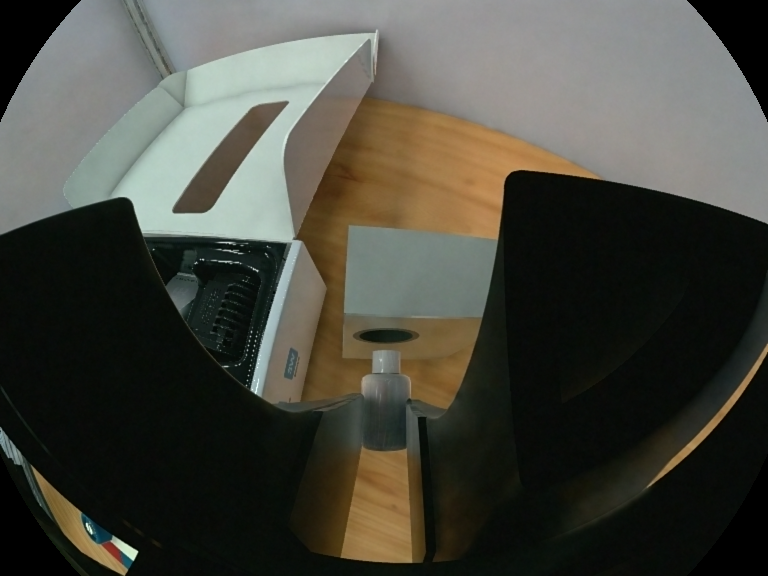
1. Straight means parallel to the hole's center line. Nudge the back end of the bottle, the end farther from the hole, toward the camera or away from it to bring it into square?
Toward the camera

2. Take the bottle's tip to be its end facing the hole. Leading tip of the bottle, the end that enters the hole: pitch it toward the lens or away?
Away

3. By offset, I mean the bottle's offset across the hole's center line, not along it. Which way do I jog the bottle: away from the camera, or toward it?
toward

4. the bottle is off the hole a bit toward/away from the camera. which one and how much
away, 4.0 mm

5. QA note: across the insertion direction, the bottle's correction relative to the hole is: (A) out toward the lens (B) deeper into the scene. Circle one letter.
A
